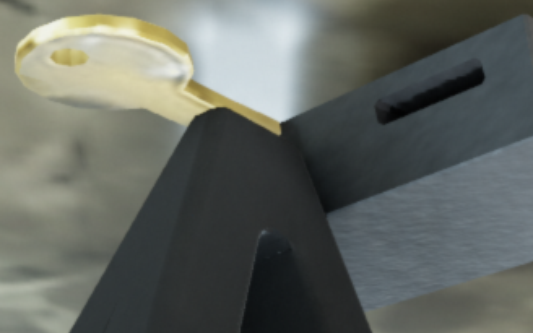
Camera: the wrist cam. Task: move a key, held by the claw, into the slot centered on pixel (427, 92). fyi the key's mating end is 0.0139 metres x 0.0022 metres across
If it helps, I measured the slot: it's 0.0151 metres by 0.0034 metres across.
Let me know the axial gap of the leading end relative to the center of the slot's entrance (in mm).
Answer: 5.1
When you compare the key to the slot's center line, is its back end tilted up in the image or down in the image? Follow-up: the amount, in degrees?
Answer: 3° up
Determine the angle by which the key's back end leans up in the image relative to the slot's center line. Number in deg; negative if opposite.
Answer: 3
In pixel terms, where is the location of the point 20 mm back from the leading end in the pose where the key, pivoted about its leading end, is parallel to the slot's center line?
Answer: (139, 91)
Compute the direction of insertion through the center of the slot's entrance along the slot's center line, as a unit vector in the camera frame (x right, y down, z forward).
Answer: [0.69, 0.28, 0.67]
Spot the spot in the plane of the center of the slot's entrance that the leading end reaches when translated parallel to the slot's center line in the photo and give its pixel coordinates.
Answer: (291, 147)
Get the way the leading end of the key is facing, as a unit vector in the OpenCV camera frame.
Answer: [0.69, 0.33, 0.65]
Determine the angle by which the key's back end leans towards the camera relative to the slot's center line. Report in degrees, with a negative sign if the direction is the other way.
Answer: -1
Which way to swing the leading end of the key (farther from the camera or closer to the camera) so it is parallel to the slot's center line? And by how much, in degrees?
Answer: 1° farther
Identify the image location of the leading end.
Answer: (263, 136)
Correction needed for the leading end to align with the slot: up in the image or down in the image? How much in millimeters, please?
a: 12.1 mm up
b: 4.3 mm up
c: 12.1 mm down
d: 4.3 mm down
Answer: a
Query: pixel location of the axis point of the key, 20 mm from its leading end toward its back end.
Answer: (140, 82)
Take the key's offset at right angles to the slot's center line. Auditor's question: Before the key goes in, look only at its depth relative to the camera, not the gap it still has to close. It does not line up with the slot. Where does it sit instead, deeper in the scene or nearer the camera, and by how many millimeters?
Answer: Deeper in the scene, 16.9 mm
